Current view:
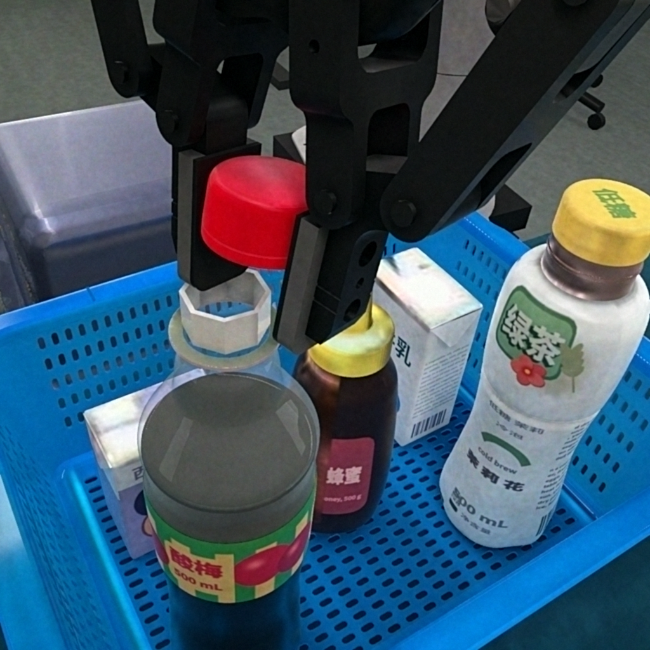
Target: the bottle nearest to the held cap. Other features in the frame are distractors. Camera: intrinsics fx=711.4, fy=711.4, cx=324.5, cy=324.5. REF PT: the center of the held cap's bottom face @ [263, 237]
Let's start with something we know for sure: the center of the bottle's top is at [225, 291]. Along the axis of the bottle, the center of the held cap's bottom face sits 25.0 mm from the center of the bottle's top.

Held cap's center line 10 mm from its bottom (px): [268, 200]
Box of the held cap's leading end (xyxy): [201, 208, 324, 270]
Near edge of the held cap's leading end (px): [266, 270]
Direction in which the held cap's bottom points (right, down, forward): [-0.17, 0.81, 0.57]
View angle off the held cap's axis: 62°
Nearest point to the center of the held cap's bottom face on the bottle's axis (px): [222, 216]
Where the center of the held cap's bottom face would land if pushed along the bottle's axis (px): [262, 312]
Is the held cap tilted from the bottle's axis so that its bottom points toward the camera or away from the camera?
Toward
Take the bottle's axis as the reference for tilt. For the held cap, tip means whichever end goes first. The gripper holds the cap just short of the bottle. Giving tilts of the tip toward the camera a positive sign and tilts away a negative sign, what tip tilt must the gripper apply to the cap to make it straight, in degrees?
-7°
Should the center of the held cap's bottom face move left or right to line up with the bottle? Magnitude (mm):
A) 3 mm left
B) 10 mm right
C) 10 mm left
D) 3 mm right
C
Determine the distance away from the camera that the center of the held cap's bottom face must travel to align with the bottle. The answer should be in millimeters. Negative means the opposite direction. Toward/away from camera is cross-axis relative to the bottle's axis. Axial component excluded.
+9
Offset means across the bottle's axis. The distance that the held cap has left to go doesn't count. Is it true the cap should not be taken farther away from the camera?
No
